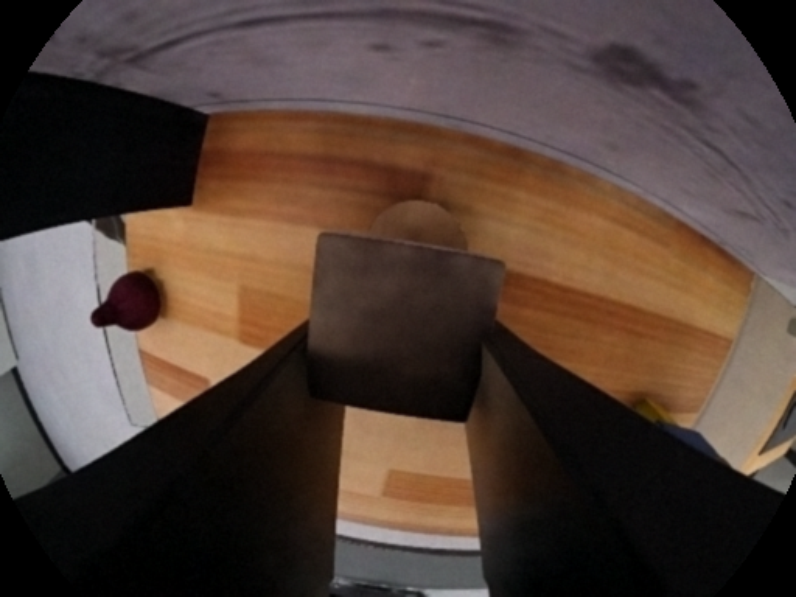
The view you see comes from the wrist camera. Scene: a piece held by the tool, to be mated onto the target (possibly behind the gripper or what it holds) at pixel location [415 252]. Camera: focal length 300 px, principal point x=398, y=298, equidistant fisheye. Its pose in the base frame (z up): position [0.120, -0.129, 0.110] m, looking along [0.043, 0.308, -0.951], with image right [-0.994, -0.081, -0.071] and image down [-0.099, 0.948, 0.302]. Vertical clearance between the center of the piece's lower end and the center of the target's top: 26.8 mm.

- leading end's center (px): x=401, y=314
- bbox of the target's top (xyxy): [364, 199, 468, 302]
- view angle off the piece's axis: 16°
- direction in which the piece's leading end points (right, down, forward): [0.05, -0.23, 0.97]
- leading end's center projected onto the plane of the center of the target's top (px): x=406, y=280
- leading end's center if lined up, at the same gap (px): x=414, y=275
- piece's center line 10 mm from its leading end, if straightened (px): x=397, y=336
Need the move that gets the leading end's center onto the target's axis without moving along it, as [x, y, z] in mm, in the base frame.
[-1.7, -8.1, 0.0]
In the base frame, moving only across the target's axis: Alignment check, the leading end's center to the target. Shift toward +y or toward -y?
-y
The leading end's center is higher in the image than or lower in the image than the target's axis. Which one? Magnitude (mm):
8 mm lower
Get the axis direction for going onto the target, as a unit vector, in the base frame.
[0.00, 0.00, -1.00]
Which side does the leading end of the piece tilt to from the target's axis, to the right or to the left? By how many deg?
1° left
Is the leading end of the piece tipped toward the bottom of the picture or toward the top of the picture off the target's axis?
down
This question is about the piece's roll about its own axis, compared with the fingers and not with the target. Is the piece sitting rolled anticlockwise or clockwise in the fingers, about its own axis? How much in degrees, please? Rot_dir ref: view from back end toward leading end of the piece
13° clockwise
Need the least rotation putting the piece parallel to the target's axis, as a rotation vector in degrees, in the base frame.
[-5, 1, 0]
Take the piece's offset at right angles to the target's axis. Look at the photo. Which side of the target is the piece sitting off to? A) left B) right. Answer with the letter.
A
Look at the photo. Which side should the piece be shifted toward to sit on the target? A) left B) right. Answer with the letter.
B
